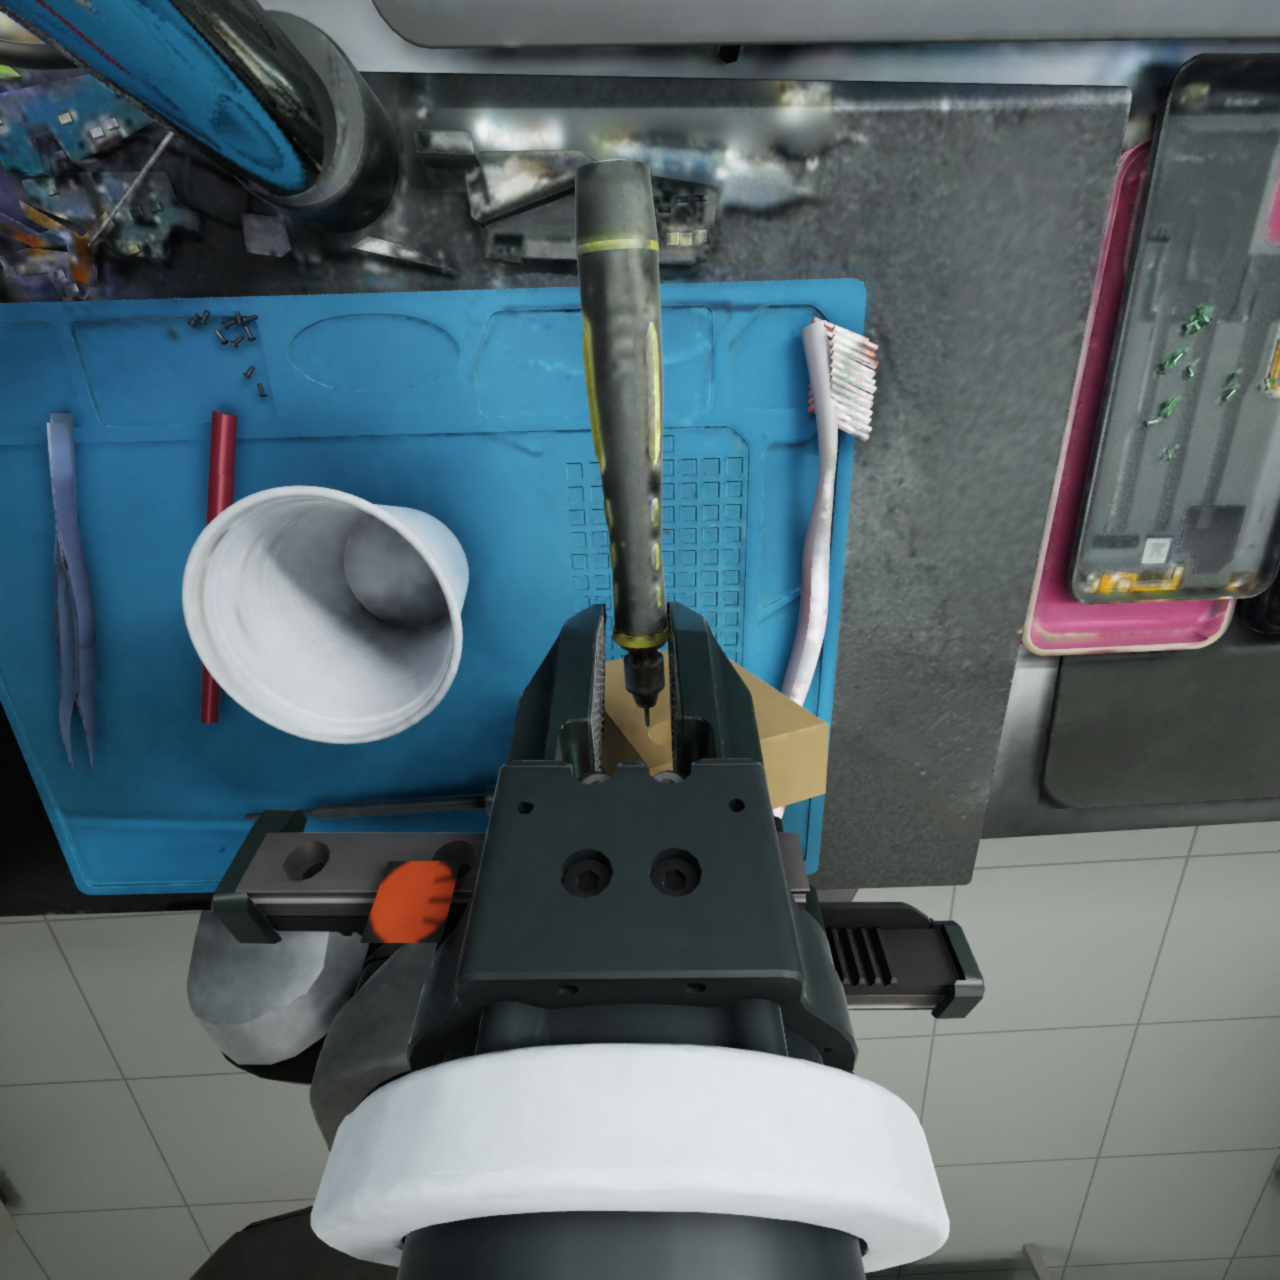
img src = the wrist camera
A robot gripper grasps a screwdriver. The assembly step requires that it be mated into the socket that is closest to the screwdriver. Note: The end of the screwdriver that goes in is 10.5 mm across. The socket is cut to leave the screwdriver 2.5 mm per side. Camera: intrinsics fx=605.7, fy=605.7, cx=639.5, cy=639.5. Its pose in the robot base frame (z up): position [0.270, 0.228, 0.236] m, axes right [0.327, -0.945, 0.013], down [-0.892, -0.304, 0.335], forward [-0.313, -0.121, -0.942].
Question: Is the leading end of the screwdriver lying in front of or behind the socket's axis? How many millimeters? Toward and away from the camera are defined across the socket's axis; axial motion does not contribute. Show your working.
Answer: Leading end at [647, 726], socket at [676, 732]
Gap along the axis ≈ 2.6 mm
Pushed straight in, it lands at [648, 734]
Its miss has a component of 0.6 px toward the viewer
Scale that way ≈ 1.75 px/mm
Offset = 0.6 / 1.75 = 0.3 mm
Final answer: In front, 0.3 mm
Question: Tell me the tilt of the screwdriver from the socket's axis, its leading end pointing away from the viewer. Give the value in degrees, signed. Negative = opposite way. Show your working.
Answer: If it were straight, the screwdriver would be seen about 62° from end-on
It's seen about 56° from end-on
Its rear end leans 62 - 56 = 6° toward the viewer, so its leading end points away from the viewer
Final answer: 6
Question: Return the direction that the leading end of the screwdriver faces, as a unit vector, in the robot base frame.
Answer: [-0.92, -0.38, -0.11]
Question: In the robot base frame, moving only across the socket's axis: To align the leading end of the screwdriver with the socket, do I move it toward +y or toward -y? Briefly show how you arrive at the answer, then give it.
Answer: Move to the right ≈ 7.7 mm, along [0.38, -0.92, 0.02]
Move away from the viewer ≈ 0.3 mm, along [0.01, -0.02, -1.00]
y: 7.7 × -0.92 + 0.3 × -0.02 = -7.1 mm
Final answer: -y
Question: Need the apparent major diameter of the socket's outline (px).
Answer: 56 px
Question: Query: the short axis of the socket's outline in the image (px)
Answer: 27 px
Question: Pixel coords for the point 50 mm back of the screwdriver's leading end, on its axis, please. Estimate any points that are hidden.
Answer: [636, 550]
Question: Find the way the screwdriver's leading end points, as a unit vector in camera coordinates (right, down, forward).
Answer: [0.06, 0.90, 0.44]
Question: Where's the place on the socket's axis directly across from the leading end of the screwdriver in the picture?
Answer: [675, 724]
